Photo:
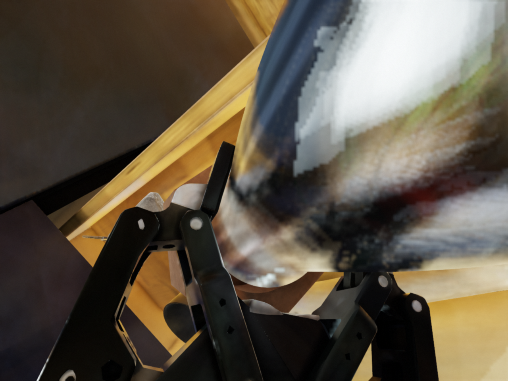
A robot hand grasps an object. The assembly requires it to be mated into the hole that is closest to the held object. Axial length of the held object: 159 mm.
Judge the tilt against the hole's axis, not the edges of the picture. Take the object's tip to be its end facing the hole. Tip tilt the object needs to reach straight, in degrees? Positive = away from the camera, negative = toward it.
-5°
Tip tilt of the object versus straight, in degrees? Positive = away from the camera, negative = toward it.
+5°
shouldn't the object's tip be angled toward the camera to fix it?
yes
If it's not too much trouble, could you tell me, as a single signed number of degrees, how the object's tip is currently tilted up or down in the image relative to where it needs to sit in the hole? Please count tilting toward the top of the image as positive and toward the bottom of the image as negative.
-12°
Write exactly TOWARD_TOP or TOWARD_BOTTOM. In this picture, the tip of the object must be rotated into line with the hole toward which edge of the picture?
TOWARD_TOP
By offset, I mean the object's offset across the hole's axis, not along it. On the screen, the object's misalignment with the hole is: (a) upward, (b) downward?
(a) upward
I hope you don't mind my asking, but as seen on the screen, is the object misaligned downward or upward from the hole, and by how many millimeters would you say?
Upward, 4.1 mm
